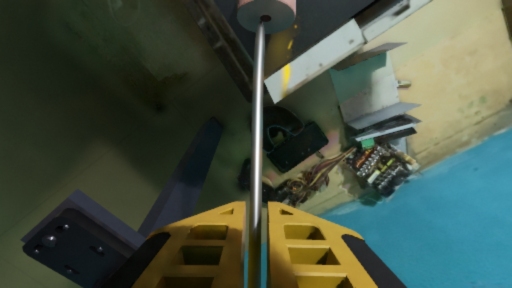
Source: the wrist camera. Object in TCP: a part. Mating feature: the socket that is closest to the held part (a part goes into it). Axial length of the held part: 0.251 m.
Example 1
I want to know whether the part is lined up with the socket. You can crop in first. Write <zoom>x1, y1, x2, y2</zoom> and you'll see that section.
<zoom>220, 0, 320, 100</zoom>
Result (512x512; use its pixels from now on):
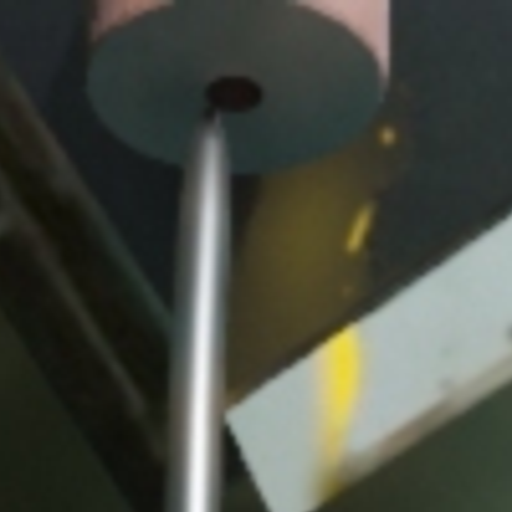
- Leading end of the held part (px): x=209, y=111
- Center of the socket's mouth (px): x=234, y=94
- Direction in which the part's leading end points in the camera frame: [0.03, -0.96, 0.28]
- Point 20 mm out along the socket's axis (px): x=226, y=289
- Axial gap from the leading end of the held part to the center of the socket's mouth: 2.8 mm
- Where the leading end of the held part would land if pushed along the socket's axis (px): x=210, y=84
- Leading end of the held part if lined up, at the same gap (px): x=233, y=121
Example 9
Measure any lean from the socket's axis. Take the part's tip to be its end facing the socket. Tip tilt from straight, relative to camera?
12° away from the camera.
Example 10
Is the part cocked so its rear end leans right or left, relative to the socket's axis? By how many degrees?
Right, 1°
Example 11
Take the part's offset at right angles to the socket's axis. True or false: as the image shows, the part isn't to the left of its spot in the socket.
False
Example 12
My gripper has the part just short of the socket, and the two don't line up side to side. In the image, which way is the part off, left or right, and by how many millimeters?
Left, 2.4 mm
